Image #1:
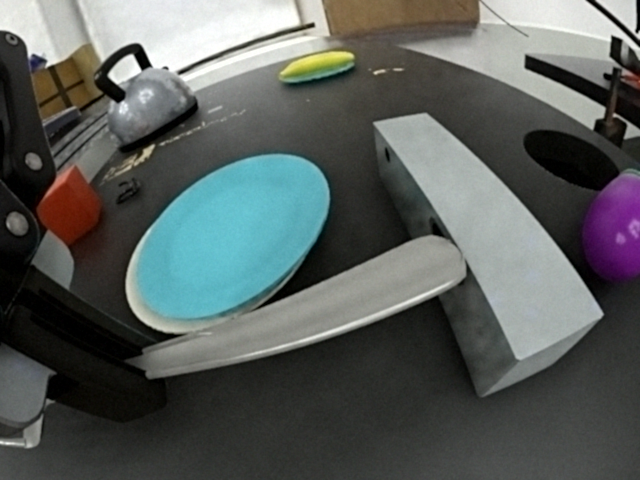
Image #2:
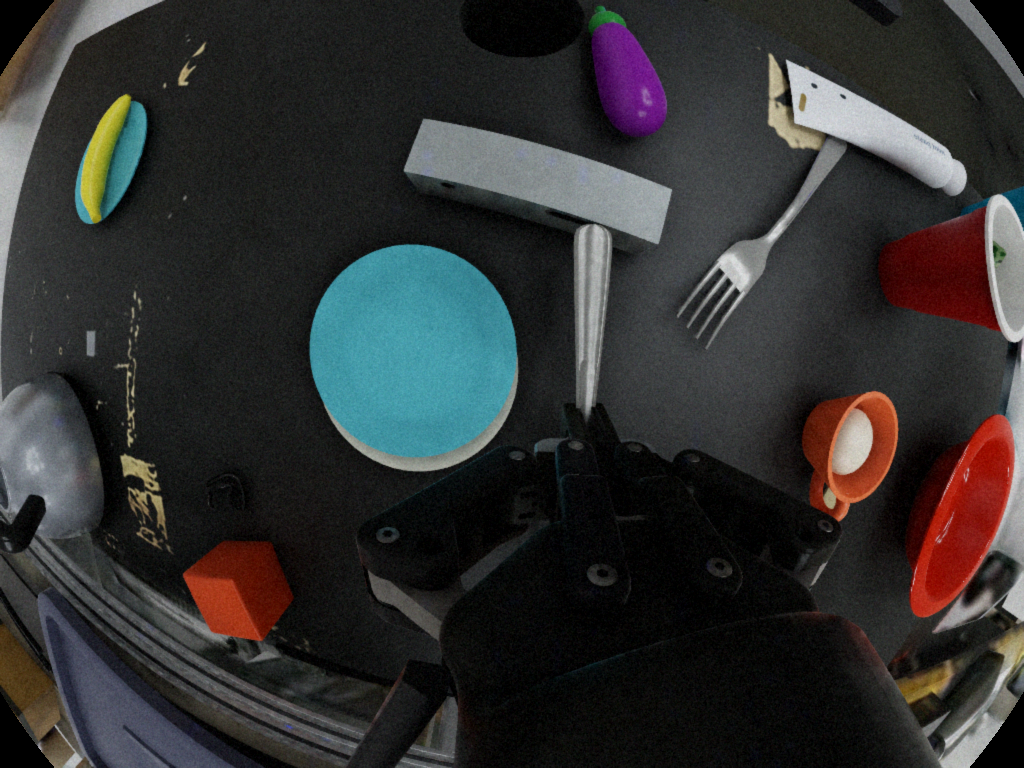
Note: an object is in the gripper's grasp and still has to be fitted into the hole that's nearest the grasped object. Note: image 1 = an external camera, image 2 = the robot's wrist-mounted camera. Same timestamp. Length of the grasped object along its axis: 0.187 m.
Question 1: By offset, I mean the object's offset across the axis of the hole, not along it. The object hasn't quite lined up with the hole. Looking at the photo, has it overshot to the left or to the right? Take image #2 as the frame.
It has overshot to the right.
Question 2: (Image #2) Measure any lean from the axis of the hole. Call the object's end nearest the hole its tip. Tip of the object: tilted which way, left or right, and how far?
13.6° to the left
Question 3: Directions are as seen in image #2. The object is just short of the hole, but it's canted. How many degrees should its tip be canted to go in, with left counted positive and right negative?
-13.6°
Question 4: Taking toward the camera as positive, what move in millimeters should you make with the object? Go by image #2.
-9 mm
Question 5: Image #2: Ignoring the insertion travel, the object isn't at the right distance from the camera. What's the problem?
It's too close to the camera.
